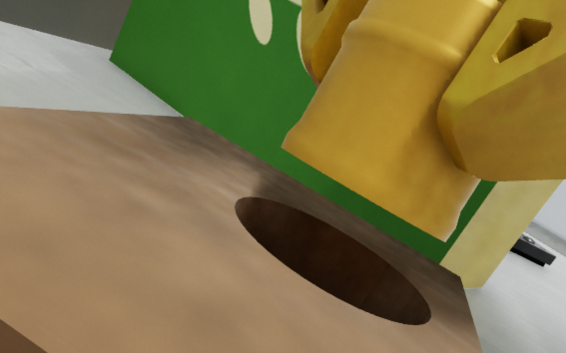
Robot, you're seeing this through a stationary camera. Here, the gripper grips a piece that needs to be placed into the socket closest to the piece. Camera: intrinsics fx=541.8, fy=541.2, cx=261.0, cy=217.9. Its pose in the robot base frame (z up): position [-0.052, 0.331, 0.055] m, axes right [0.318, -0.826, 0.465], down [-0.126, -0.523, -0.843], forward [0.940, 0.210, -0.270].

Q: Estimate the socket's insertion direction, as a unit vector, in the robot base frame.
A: [0.00, 0.00, -1.00]
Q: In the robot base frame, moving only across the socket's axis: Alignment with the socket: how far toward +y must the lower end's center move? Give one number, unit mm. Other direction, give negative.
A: -2.0
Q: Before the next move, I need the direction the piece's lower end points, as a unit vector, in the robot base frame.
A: [-0.12, -0.01, -0.99]
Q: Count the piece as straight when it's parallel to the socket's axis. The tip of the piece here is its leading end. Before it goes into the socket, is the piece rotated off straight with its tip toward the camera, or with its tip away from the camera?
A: It's rotated with its tip toward the camera.
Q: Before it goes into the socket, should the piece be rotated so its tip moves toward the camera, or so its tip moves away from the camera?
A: It should be rotated so its tip moves away from the camera.
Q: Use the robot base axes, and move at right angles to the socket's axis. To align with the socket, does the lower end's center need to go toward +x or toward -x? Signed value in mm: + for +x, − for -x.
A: -9.3
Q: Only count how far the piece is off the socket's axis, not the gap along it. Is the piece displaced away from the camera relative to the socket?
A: Yes
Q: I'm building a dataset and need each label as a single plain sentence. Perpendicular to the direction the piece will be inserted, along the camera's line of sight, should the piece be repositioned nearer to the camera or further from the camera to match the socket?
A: It should be repositioned nearer to the camera.
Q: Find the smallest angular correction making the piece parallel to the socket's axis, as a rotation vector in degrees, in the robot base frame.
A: [1, -7, 0]
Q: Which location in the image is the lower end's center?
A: (361, 193)
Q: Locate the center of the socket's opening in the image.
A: (332, 254)
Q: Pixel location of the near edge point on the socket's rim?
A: (315, 285)
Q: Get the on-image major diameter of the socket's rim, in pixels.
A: 226 px
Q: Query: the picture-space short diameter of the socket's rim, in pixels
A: 60 px
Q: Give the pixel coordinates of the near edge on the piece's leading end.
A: (359, 194)
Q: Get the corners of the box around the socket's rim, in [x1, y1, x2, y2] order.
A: [234, 196, 430, 324]
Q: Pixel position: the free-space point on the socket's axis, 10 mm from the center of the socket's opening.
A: (363, 203)
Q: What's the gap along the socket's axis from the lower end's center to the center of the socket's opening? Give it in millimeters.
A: 10.0 mm
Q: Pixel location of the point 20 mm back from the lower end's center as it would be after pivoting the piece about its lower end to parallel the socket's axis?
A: (421, 92)
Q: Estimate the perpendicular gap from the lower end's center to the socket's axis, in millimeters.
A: 9.5 mm
